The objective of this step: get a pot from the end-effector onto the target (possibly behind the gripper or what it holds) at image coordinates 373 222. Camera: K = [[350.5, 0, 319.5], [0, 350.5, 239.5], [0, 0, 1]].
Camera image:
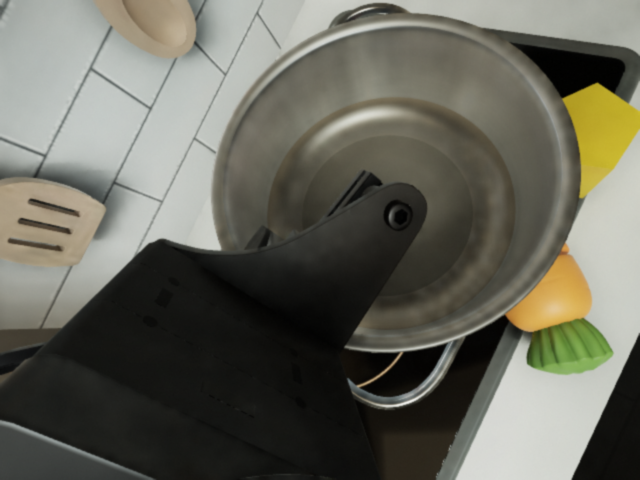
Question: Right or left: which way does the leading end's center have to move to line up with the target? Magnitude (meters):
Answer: left, 0.0154 m
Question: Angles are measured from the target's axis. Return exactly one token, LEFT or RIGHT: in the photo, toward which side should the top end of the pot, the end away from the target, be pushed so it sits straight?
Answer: LEFT
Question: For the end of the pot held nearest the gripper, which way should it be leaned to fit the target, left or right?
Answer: left
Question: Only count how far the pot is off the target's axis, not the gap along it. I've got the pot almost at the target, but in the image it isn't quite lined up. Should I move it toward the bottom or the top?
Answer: top
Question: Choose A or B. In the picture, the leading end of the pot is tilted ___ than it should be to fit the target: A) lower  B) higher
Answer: A
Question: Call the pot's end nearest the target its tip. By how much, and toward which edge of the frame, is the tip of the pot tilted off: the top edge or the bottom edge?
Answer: 1.6° toward the bottom edge
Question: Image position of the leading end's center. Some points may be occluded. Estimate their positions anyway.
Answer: [382, 211]
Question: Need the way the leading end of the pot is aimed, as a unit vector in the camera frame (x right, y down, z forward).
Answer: [0.23, 0.23, 0.95]
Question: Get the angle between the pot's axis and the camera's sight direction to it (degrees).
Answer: 18.2°
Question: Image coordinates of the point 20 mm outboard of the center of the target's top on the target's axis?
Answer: [365, 213]
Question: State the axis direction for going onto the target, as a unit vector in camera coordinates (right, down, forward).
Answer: [0.36, 0.19, 0.91]
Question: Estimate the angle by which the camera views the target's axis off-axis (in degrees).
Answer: 19.2°
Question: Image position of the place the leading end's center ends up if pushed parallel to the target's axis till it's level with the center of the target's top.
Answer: [398, 233]
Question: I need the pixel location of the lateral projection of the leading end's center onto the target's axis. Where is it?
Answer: [351, 199]
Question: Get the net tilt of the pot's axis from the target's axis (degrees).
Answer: 8.4°
